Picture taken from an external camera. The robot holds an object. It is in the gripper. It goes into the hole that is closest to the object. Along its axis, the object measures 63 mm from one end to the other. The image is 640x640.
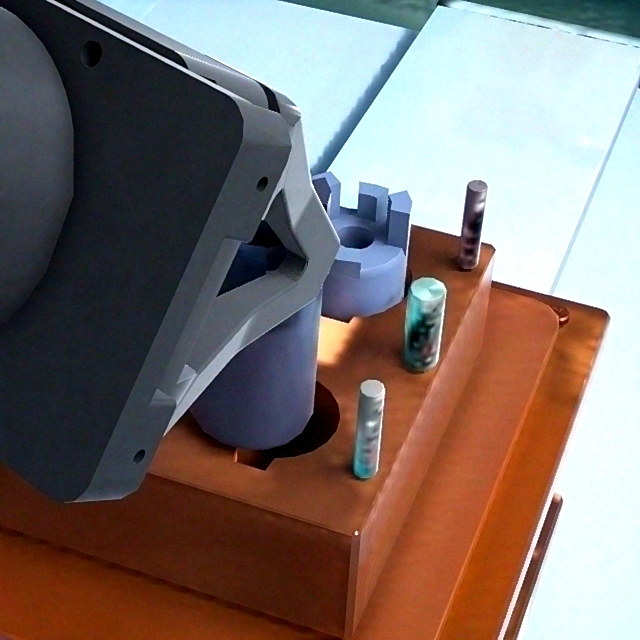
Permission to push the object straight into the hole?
No. Shift the object 6 mm to the right and 2 mm toward the viewer. Then push it straight in.
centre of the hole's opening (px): (276, 419)
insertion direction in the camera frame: [-0.04, 0.76, 0.65]
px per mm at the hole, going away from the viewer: 3.0
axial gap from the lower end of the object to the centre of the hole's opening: 2 mm
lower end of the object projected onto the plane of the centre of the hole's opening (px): (250, 414)
